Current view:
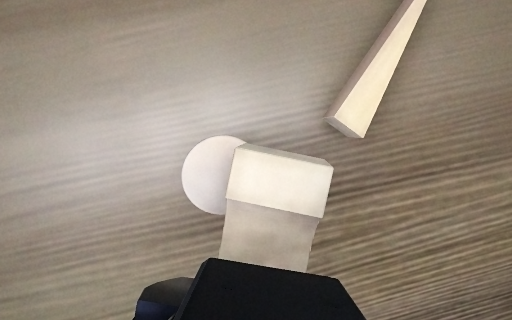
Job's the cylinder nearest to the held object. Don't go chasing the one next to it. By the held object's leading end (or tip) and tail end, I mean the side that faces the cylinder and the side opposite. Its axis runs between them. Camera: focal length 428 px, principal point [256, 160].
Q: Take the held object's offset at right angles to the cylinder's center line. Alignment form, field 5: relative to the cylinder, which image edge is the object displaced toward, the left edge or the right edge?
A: Right edge
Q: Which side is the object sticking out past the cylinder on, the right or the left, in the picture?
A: right
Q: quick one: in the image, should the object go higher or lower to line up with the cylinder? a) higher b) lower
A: a
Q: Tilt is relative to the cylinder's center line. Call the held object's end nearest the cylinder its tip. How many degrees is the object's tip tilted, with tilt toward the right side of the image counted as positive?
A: 7°
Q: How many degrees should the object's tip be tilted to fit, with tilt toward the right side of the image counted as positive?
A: -7°
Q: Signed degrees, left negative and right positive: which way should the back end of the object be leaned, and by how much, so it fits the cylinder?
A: +7°
